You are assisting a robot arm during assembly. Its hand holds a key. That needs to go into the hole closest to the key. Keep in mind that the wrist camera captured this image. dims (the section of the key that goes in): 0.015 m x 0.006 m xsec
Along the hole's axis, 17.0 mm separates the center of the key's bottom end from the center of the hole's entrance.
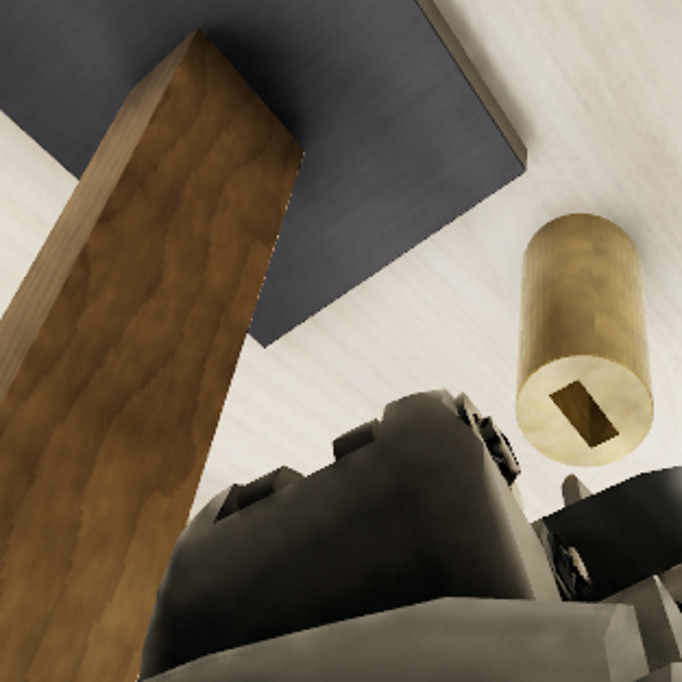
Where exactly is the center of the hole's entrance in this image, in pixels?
x=585, y=415

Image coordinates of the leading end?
x=581, y=487

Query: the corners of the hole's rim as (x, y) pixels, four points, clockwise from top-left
x=548, y=395, x=578, y=379, x=620, y=434, x=590, y=448

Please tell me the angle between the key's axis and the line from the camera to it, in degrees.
47°

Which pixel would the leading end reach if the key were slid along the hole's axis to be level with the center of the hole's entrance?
x=580, y=430

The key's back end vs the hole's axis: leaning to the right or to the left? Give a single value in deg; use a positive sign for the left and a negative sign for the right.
-9

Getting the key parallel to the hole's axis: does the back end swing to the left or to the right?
Left

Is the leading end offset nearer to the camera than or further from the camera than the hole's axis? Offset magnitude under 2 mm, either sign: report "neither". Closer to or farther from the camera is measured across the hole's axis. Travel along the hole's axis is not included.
Further

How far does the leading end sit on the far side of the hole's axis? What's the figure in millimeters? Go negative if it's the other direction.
4.1

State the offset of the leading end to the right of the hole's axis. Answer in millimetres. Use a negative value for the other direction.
-1.0

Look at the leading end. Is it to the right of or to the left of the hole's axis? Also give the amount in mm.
Left, 1.0 mm

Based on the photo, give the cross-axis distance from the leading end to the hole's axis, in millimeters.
4.2 mm
